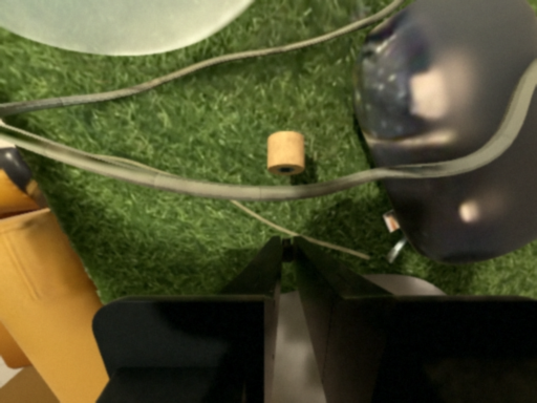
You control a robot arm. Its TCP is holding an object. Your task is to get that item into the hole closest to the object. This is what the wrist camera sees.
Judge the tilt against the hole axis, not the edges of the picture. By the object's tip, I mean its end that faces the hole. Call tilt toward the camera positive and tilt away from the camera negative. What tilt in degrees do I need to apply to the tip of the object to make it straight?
-15°
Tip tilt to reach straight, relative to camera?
15° away from the camera.
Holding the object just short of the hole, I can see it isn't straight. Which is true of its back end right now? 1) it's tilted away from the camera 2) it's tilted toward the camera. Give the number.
1
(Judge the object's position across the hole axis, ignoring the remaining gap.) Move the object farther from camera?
No
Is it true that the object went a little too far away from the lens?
Yes
